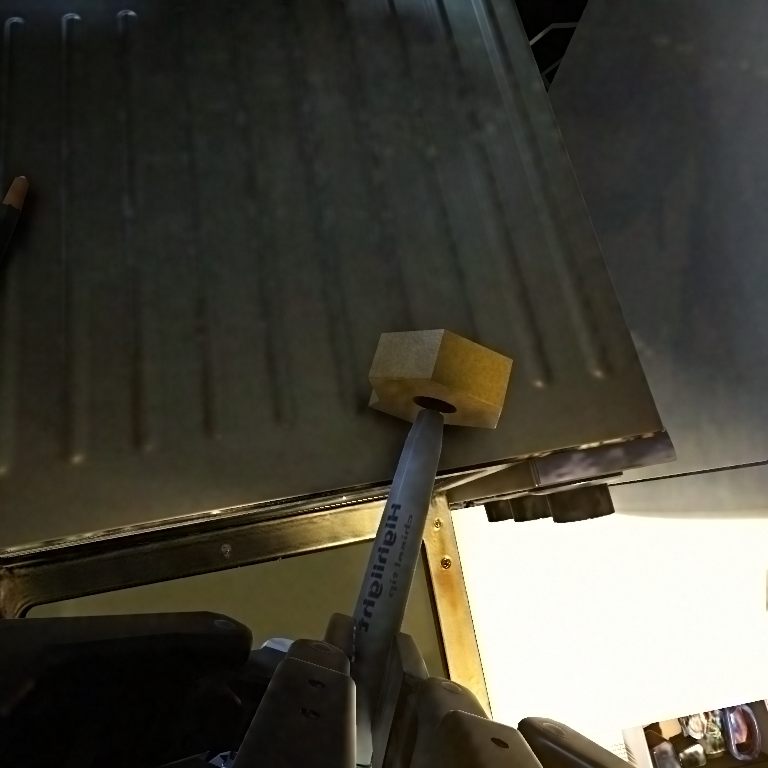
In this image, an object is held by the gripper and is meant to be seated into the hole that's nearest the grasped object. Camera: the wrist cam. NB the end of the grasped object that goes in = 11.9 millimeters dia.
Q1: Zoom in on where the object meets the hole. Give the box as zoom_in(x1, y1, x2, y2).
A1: zoom_in(310, 370, 500, 560)
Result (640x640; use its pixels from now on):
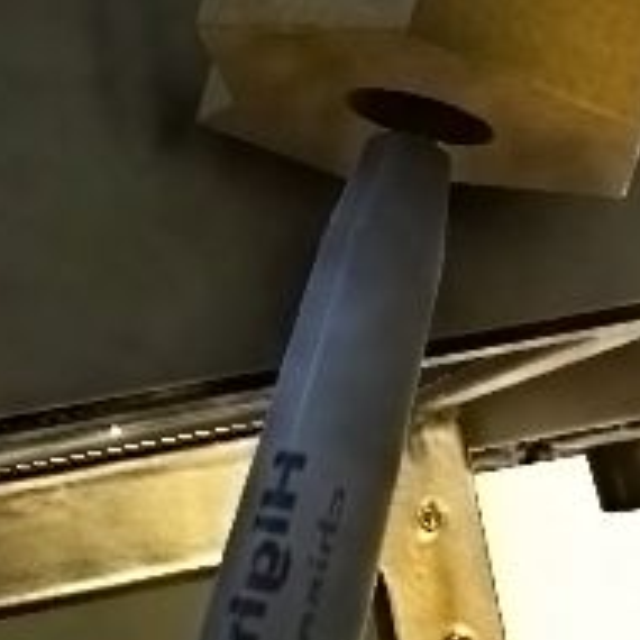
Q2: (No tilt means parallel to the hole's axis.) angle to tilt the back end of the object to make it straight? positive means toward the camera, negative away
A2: -12°
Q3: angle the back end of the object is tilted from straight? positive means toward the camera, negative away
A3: +12°
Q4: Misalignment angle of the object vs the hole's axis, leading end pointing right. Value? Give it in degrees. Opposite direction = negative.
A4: 0
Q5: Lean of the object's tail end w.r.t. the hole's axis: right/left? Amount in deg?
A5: 0 degrees
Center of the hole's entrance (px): (418, 117)
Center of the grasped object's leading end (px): (408, 151)
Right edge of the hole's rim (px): (494, 137)
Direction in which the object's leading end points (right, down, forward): [0.28, -0.83, 0.48]
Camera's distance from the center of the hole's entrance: 16.5 cm
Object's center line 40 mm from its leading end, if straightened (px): (307, 535)
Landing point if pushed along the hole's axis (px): (416, 123)
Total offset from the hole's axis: 2 mm
